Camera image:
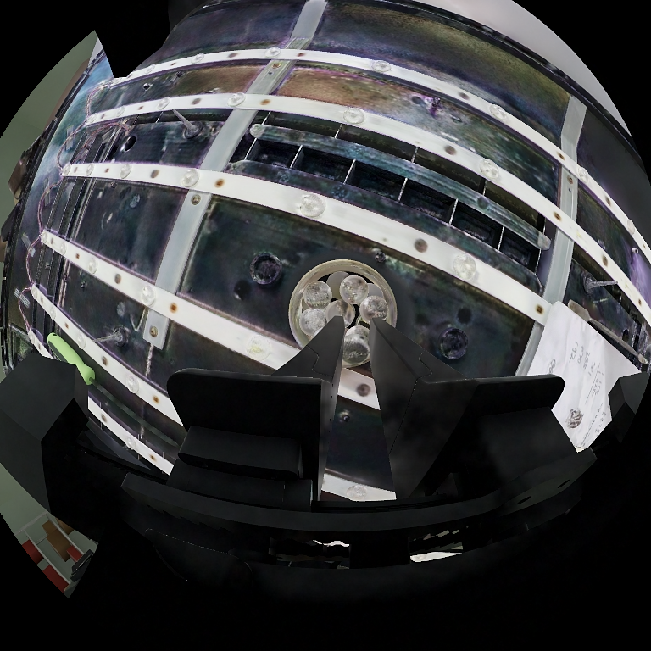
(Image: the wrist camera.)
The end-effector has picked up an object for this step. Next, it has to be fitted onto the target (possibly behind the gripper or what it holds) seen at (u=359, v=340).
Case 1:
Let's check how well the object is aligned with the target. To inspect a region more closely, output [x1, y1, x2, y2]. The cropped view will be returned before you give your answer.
[310, 310, 410, 410]
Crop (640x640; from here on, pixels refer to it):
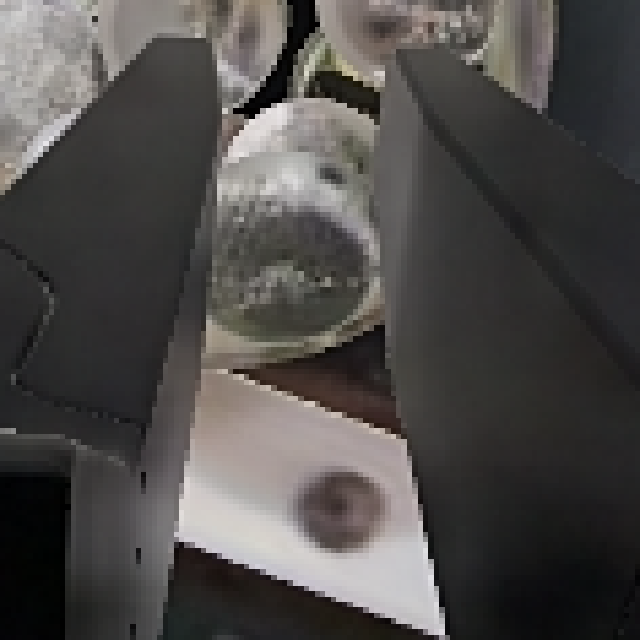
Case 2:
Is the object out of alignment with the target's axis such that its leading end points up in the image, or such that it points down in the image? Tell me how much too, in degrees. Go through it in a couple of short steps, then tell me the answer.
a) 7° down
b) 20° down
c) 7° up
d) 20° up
Leading end at (280, 243)
10 mm back along its center line: (288, 318)
If it were straight, that would be at (281, 270)
The difference has a component of 49.6 px down in the image
At about 14.65 px/mm, that's 49.6 / 14.65 = 3.4 mm
Its tail end leans asin(3.4 / 10) = 20° that way, so its leading end points up in the image
Answer: d
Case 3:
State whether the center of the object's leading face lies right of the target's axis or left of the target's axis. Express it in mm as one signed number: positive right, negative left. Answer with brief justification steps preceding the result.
Leading end at (280, 243), target at (312, 195)
Gap along the axis ≈ 19.1 mm
Pushed straight on, it lands at (277, 202)
Its miss has a component of 34.7 px left
Scale that way ≈ 11.93 px/mm
Offset = 34.7 / 11.93 = 2.9 mm
Answer: -2.9
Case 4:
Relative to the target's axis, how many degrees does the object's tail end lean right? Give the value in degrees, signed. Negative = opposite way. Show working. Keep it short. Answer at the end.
Leading end at (280, 243)
10 mm back along its center line: (288, 318)
If it were straight, that would be at (281, 270)
The difference has a component of 7.6 px right
At about 14.98 px/mm, that's 7.6 / 14.98 = 0.5 mm
Its tail end leans asin(0.5 / 10) = 3° that way, so its leading end points left
Answer: 3
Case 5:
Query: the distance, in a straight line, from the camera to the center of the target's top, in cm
13.9 cm
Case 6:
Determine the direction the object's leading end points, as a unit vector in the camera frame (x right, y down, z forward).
[0.04, -0.42, 0.91]
